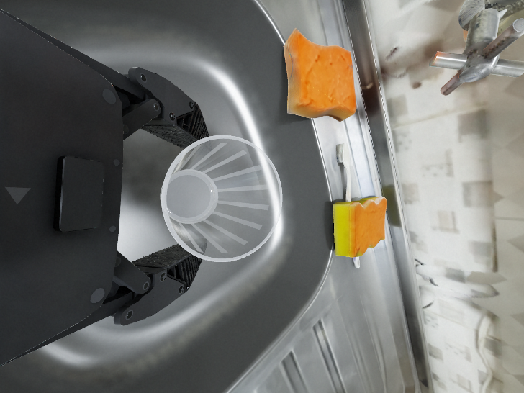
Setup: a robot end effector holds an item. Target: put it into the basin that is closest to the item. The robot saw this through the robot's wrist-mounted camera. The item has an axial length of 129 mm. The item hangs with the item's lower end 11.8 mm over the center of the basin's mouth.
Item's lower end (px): (189, 196)
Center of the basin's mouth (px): (166, 193)
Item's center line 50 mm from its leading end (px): (201, 197)
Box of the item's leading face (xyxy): [161, 172, 213, 220]
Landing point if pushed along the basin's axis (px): (187, 196)
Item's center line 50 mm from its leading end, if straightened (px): (199, 197)
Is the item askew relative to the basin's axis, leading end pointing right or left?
Left
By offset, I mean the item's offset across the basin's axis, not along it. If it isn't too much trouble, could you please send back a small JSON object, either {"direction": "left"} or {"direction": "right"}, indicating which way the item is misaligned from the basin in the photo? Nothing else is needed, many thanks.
{"direction": "right"}
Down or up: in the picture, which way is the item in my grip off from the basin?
down
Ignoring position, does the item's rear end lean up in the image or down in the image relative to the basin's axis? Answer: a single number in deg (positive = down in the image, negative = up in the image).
0
